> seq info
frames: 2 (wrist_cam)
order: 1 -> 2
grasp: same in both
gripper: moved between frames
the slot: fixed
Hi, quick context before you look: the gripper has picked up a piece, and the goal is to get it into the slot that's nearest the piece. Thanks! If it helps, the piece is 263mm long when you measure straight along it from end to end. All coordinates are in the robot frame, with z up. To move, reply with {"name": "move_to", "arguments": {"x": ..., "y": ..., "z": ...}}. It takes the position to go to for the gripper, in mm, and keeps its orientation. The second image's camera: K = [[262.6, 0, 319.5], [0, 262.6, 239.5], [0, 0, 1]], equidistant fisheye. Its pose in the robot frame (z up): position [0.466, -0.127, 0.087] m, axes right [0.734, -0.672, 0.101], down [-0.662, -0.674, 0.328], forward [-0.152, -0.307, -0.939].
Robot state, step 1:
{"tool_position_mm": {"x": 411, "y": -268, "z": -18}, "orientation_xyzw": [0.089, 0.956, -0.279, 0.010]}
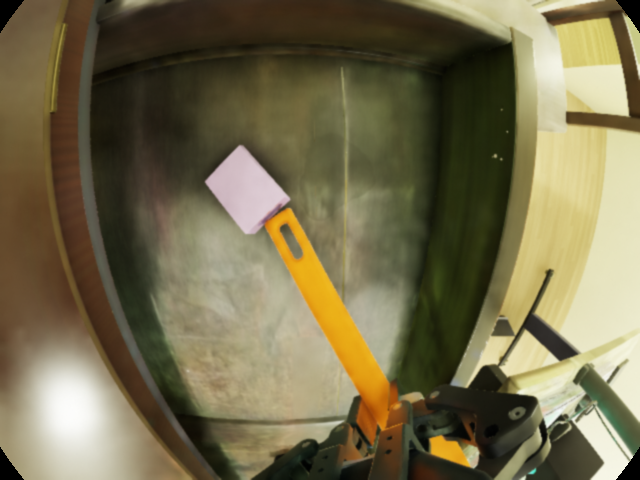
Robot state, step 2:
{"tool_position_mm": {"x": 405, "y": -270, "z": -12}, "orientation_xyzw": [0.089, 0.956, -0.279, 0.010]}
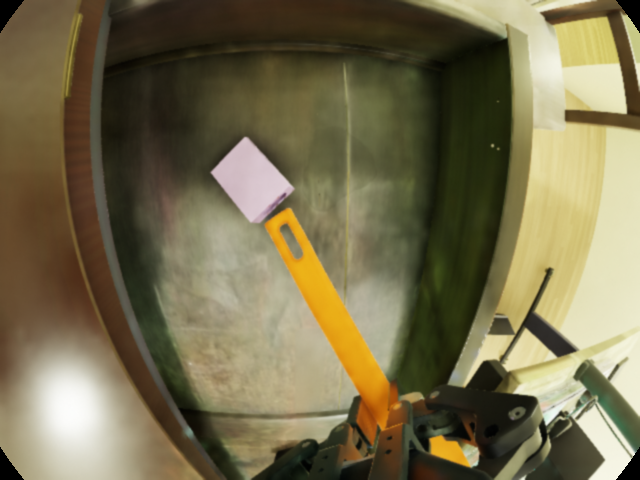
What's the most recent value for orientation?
[0.089, 0.956, -0.279, 0.010]

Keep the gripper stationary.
{"name": "move_to", "arguments": {"x": 405, "y": -270, "z": -12}}
